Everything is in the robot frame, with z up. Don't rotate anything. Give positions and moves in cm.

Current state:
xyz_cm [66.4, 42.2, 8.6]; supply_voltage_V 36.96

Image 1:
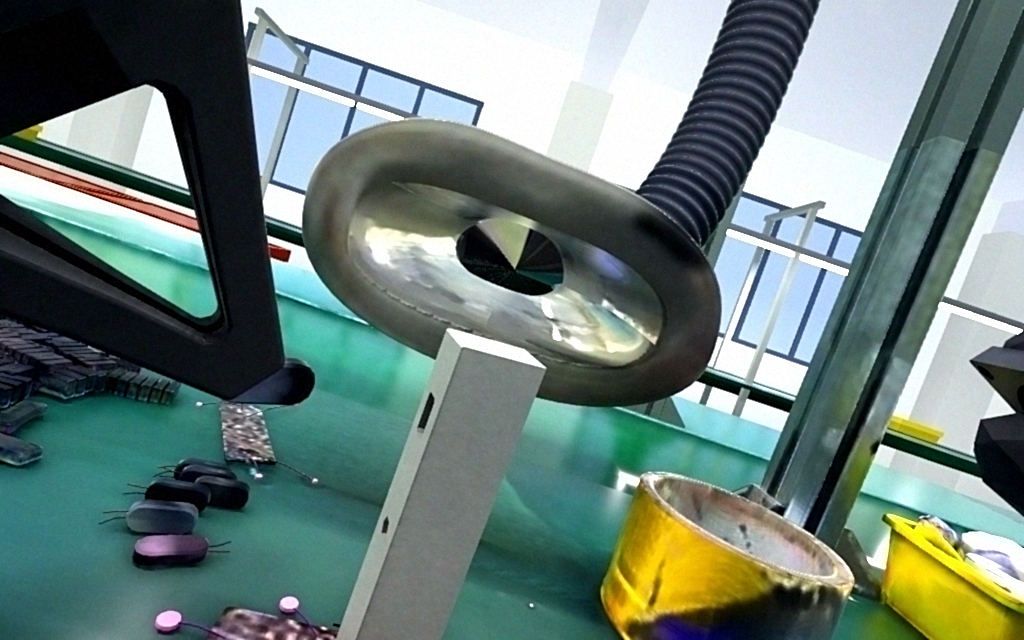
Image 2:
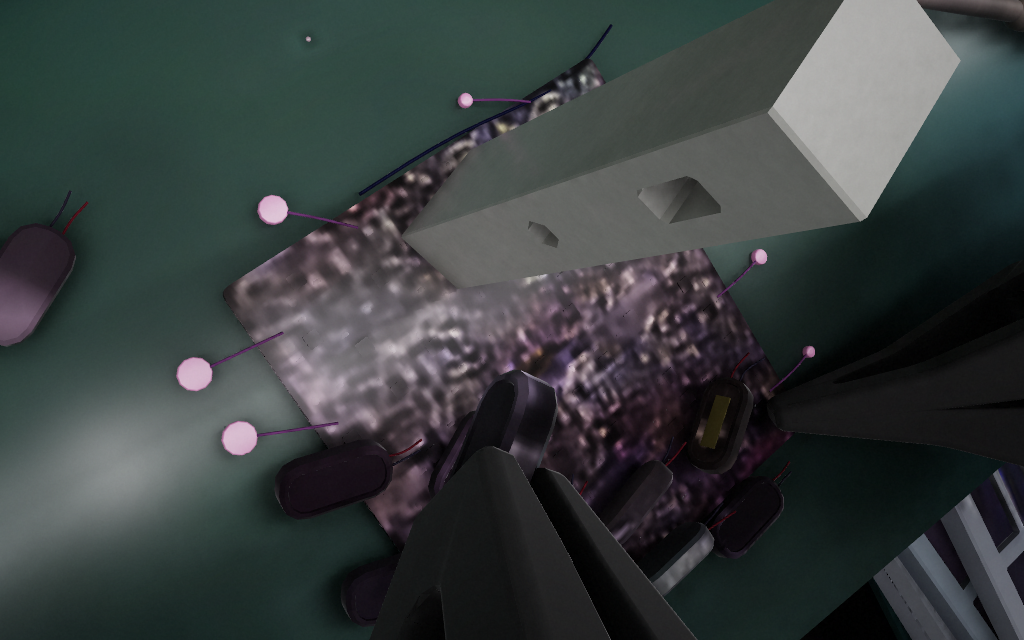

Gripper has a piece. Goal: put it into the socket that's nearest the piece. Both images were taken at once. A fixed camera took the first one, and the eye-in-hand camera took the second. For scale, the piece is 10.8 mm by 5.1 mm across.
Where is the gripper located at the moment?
[66.4, 42.2, 8.6]

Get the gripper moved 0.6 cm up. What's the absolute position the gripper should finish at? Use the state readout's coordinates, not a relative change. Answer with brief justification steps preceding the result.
Now at [66.4, 42.2, 8.6]
Move by [0.0, 0.0, 0.6]
x: 66.4 + 0.0 = 66.4
y: 42.2 + 0.0 = 42.2
z: 8.6 + 0.6 = 9.2
=> [66.4, 42.2, 9.2]
